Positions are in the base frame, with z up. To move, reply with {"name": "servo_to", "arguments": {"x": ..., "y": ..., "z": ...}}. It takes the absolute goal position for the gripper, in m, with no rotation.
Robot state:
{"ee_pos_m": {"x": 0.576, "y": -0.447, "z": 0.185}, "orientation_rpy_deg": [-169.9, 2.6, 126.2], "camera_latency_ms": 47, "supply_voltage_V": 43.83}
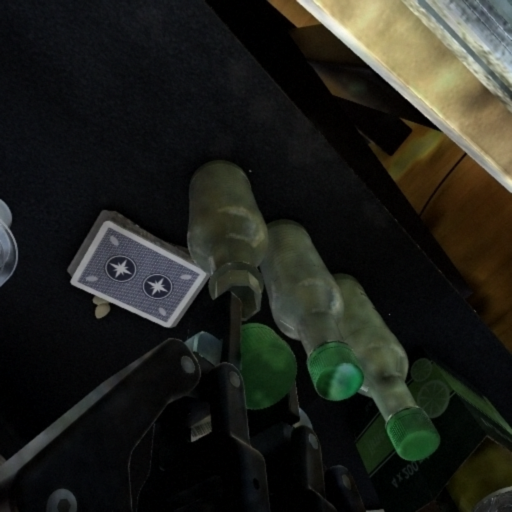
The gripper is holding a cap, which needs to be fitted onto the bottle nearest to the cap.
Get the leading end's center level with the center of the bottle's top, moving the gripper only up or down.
{"name": "servo_to", "arguments": {"x": 0.576, "y": -0.447, "z": 0.148}}
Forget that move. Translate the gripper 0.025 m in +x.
{"name": "servo_to", "arguments": {"x": 0.601, "y": -0.447, "z": 0.185}}
